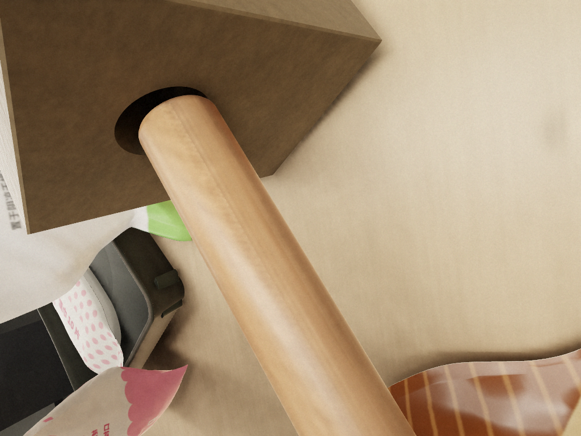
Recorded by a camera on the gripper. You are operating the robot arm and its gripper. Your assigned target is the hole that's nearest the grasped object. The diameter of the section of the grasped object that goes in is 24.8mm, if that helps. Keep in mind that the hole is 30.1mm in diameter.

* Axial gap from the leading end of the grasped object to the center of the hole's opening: 1.9 mm
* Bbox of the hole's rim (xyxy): [114, 86, 211, 155]
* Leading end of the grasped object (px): (177,121)
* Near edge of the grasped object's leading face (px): (164,97)
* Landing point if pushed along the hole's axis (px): (174,116)

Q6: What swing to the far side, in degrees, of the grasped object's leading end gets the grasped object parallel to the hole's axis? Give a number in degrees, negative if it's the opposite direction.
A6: +1
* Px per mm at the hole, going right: 3.3
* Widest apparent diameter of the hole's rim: 101 px
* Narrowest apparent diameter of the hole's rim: 62 px

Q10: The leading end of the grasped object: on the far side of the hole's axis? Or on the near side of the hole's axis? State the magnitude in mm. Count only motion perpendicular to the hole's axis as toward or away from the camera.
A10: Near side, 1.6 mm

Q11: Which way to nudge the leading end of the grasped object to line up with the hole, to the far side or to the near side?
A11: Far side
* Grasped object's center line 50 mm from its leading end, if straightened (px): (258,264)
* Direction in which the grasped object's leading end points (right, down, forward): [-0.51, -0.84, 0.18]
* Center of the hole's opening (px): (166,124)
